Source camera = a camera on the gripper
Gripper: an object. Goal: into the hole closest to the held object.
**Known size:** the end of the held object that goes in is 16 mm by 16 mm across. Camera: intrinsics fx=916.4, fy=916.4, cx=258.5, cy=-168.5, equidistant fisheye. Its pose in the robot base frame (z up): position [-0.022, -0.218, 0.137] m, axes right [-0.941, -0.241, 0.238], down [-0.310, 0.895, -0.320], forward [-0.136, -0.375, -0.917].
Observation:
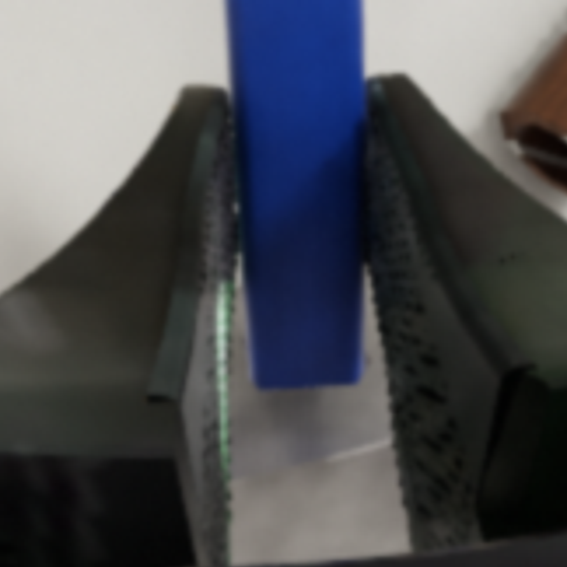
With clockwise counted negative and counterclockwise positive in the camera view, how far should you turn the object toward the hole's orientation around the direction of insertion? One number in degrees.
+16°

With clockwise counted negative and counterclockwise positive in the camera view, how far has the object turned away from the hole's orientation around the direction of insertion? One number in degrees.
-16°

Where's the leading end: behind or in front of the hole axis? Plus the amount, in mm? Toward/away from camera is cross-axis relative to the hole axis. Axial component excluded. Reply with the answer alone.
8.1 mm in front

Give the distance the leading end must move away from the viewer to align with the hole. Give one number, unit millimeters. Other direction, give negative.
8.1

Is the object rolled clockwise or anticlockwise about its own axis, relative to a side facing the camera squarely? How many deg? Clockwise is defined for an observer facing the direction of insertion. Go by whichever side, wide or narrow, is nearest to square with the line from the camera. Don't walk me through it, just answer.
2° anticlockwise

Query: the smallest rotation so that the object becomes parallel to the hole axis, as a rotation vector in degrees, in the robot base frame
[-1, -1, 0]

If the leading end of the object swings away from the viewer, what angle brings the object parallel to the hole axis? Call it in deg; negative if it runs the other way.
1

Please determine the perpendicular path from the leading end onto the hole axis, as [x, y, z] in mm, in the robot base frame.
[-1.0, -4.4, -6.7]

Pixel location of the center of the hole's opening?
(305, 351)

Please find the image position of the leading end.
(305, 363)

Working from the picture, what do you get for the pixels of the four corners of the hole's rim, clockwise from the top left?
(236, 329), (337, 307), (378, 372), (268, 400)

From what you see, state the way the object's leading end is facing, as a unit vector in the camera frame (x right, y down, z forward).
[0.05, 0.99, 0.16]

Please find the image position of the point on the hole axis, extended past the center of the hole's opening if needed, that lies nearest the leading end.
(305, 327)

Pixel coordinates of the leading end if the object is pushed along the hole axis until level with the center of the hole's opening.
(305, 386)
